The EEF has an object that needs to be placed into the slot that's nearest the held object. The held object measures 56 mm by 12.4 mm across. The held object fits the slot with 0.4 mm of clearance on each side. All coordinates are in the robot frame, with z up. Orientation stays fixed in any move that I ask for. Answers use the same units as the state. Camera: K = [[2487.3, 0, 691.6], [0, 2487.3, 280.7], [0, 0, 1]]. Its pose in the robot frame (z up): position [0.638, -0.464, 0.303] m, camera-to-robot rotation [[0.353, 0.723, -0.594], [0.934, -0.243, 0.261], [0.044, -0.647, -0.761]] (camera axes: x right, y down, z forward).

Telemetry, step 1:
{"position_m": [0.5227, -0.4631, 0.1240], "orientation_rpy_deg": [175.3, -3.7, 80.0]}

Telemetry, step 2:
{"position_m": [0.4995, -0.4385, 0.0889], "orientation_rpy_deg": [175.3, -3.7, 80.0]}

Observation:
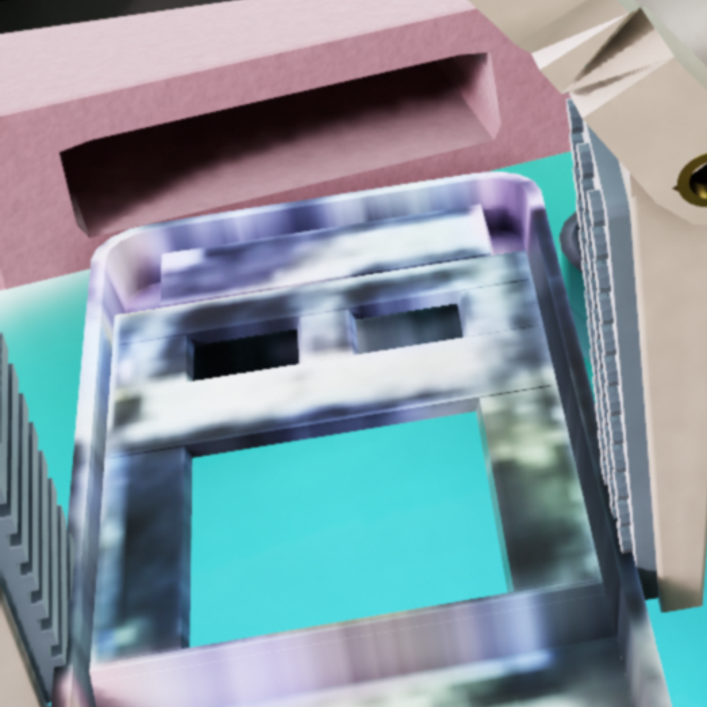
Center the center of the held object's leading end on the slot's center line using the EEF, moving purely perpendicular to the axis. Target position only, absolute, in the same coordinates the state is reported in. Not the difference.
[0.4961, -0.4392, 0.0973]
